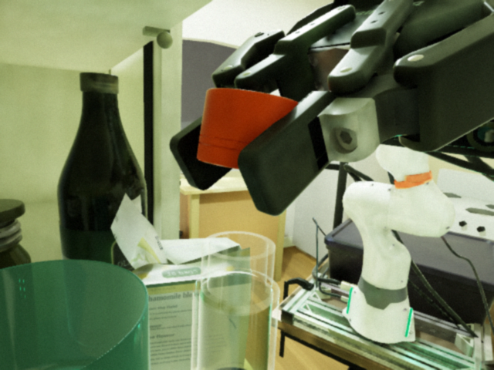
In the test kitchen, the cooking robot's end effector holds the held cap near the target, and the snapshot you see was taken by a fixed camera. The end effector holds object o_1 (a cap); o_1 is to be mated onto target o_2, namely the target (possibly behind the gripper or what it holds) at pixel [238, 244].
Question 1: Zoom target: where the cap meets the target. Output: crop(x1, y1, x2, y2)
crop(120, 100, 350, 330)
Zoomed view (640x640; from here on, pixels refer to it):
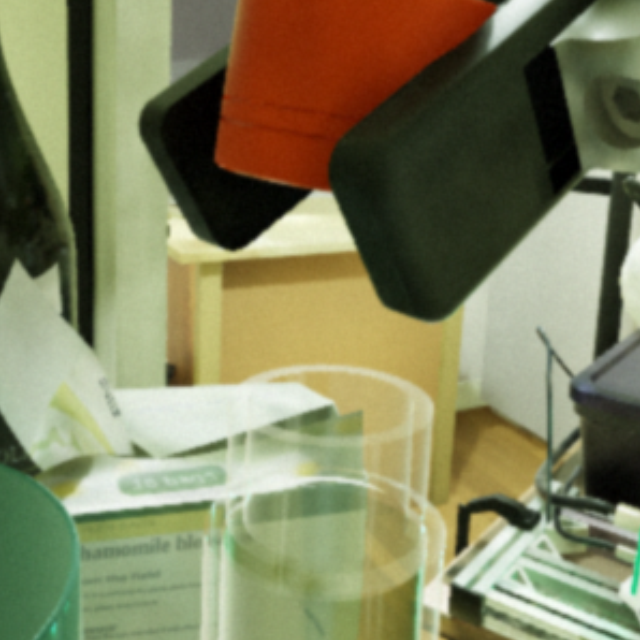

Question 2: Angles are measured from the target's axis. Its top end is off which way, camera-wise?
Away from the camera.

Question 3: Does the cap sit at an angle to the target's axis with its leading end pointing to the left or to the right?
Left

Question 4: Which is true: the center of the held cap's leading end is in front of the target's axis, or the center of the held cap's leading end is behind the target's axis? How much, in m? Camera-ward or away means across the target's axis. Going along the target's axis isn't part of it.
0.0001 m behind
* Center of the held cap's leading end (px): (345, 182)
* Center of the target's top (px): (331, 401)
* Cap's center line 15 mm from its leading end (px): (365, 57)
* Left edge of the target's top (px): (228, 396)
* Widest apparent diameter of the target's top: 206 px
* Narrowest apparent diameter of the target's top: 82 px
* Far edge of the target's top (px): (333, 364)
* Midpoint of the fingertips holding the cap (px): (266, 217)
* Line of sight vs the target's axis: 67 degrees
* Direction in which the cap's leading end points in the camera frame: [-0.16, 0.98, 0.14]
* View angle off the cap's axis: 85 degrees
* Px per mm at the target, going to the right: 7.9
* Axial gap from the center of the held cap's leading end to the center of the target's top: 0.0282 m
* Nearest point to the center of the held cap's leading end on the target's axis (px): (342, 182)
